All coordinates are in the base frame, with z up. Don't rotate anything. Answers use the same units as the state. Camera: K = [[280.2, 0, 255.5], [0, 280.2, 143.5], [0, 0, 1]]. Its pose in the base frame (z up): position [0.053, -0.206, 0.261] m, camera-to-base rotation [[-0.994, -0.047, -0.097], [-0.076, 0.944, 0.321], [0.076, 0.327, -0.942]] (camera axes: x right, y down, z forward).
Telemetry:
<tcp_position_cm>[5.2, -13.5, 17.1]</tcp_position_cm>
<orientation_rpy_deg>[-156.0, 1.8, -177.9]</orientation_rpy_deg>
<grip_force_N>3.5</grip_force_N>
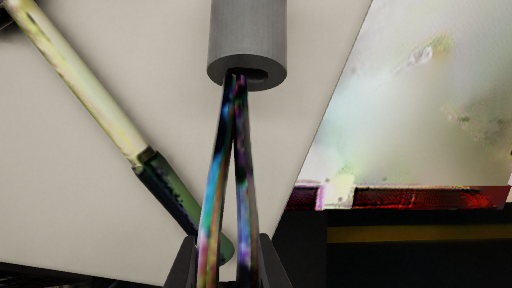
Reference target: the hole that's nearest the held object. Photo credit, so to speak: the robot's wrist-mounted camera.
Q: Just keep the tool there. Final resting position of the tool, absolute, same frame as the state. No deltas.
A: [5.2, -13.5, 17.1]

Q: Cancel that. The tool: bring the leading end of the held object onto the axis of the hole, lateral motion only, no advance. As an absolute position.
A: [4.7, -13.6, 17.3]
